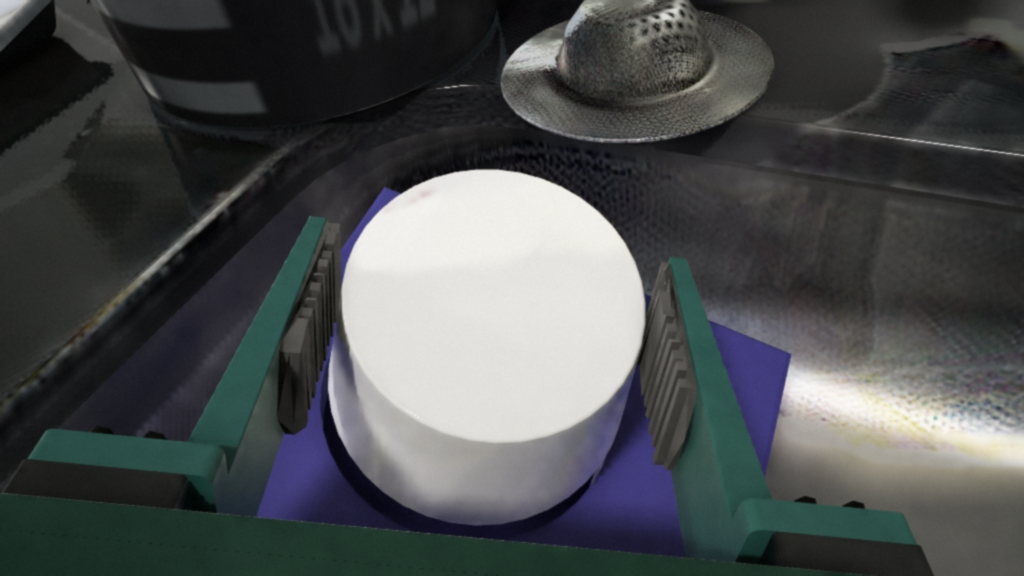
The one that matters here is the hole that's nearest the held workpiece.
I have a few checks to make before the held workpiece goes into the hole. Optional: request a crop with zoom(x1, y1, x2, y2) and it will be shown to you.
zoom(200, 16, 760, 576)
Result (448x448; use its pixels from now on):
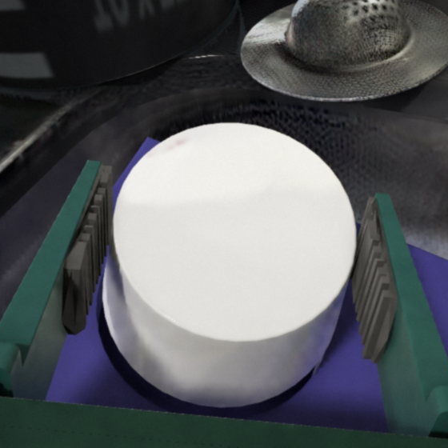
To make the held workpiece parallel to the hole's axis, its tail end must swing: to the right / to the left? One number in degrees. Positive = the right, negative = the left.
+1
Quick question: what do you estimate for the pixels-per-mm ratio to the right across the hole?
2.8
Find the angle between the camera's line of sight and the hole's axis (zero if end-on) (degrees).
28
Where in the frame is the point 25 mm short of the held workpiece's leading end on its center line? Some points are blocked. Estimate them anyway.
[229, 258]
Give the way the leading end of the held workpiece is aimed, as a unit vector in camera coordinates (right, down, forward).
[-0.12, 0.46, 0.88]
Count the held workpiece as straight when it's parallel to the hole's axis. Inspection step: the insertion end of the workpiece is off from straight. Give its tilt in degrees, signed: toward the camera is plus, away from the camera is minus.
-7°
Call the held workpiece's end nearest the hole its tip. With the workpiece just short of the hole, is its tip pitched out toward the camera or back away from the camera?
Back away from the camera
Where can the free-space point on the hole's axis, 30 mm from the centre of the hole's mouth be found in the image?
[226, 261]
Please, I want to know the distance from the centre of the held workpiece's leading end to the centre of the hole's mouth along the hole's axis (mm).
12
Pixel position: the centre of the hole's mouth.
[216, 303]
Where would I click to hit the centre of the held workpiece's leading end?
[223, 287]
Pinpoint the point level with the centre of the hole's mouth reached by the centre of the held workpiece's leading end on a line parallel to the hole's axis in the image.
[219, 303]
